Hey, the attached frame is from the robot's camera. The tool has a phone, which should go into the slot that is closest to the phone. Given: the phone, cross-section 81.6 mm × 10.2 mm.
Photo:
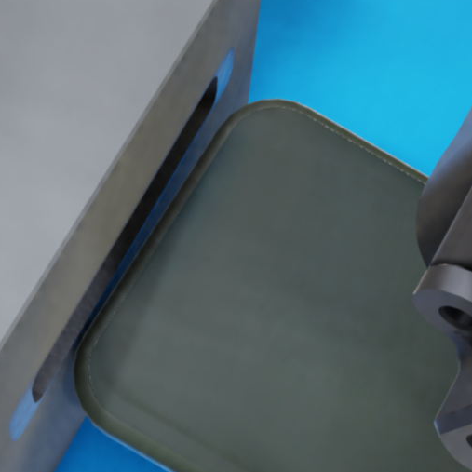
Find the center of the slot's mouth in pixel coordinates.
[132, 229]
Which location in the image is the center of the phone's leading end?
[153, 231]
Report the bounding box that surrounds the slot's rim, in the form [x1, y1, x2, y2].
[33, 79, 217, 401]
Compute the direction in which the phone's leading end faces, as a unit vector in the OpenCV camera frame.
[-0.86, -0.50, 0.00]
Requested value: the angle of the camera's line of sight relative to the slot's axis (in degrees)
75.9°
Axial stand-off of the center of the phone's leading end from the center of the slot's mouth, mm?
3.6 mm
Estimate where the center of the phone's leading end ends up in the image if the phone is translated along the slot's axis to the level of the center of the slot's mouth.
[137, 225]
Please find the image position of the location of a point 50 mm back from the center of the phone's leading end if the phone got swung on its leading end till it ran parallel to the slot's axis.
[375, 329]
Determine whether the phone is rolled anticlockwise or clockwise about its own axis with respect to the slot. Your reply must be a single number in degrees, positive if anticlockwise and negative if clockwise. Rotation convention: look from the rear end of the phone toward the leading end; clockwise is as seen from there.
9.5
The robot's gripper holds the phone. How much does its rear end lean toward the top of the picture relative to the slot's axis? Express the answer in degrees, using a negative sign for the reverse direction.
-6.5
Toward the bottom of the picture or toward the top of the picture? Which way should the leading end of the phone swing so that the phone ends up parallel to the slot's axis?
down
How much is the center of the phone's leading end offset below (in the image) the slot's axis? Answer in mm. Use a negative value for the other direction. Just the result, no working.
-1.3
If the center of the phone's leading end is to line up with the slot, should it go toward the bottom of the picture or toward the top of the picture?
down
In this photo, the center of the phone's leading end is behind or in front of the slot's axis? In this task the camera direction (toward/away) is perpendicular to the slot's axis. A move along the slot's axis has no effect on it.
behind
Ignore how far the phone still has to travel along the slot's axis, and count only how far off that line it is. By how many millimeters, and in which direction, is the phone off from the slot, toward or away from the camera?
2.7 mm away from the camera
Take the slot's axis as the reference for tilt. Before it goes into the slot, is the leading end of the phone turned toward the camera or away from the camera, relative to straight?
toward
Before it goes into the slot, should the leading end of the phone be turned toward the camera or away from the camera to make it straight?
away
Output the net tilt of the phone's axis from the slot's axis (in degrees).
7.3°
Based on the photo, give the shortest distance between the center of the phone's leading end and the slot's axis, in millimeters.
3.0 mm
